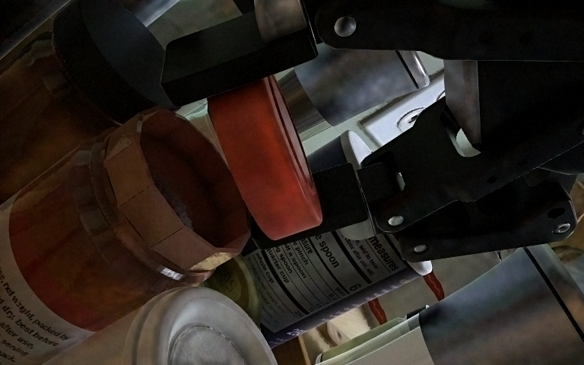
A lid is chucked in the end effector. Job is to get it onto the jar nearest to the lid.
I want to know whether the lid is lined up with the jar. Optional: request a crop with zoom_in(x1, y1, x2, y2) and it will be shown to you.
zoom_in(20, 0, 320, 300)
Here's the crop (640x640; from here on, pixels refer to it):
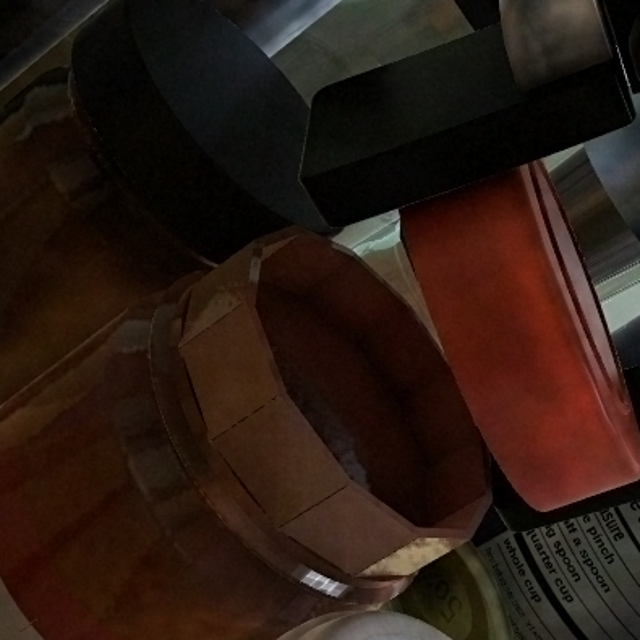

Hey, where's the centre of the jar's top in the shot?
[383, 379]

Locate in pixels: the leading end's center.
[477, 320]

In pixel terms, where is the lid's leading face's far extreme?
[501, 297]

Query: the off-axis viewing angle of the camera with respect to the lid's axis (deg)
80 deg

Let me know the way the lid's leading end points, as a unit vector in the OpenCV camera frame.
[-0.93, 0.34, 0.11]

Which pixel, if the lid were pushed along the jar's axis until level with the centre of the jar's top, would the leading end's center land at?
[397, 372]

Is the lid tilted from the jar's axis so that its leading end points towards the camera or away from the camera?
towards

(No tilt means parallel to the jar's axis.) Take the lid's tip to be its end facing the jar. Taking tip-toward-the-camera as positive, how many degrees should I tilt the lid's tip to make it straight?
-9 degrees

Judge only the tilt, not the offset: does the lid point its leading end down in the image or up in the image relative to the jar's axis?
up

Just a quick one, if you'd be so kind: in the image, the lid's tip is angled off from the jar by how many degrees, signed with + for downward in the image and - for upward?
-12°

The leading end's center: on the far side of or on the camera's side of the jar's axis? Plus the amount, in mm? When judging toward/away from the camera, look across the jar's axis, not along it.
far side, 5.2 mm
